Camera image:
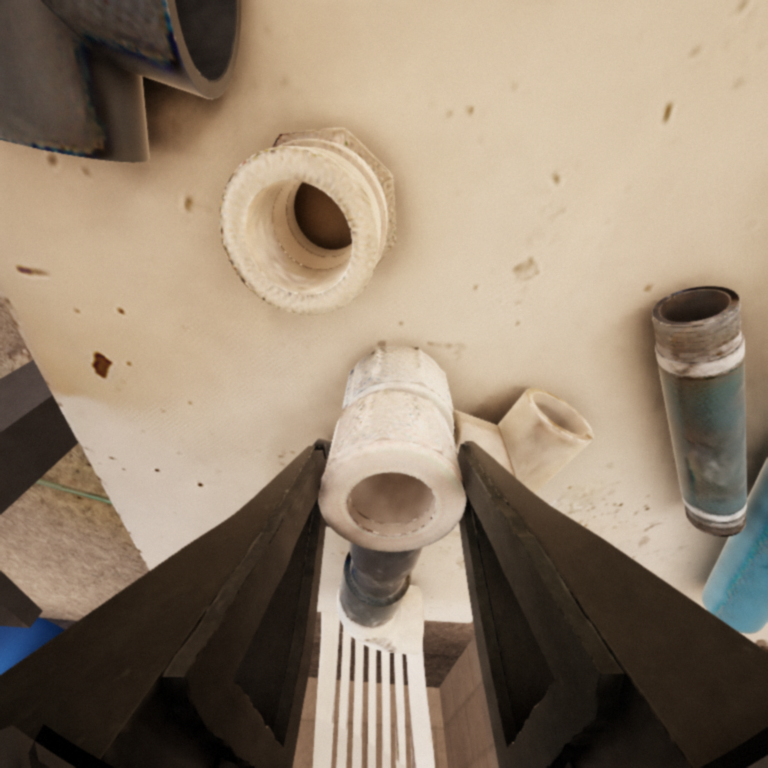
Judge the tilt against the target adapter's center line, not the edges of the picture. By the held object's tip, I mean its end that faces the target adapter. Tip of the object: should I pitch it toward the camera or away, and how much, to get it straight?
Toward, 6°

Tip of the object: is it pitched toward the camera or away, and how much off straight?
Away, 6°

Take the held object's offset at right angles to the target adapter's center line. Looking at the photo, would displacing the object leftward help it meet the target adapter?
No
